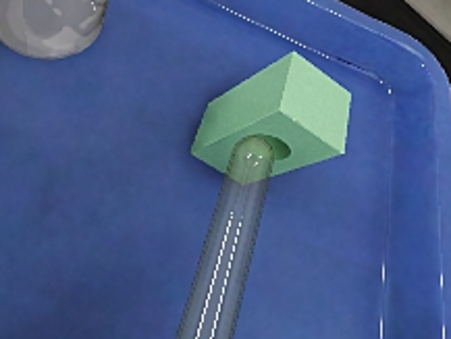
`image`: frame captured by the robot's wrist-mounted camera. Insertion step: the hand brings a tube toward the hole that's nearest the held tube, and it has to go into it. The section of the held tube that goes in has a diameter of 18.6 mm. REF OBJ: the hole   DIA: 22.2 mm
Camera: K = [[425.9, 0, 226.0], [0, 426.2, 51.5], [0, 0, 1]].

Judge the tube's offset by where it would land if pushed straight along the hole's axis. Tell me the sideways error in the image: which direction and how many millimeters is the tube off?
Left, 5 mm
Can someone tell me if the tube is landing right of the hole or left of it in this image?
It's landing left of it.
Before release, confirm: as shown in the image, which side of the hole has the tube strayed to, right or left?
Left
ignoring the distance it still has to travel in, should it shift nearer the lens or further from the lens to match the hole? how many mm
further from the lens, 7 mm
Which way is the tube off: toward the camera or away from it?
Toward the camera, 7 mm.
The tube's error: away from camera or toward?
Toward the camera.
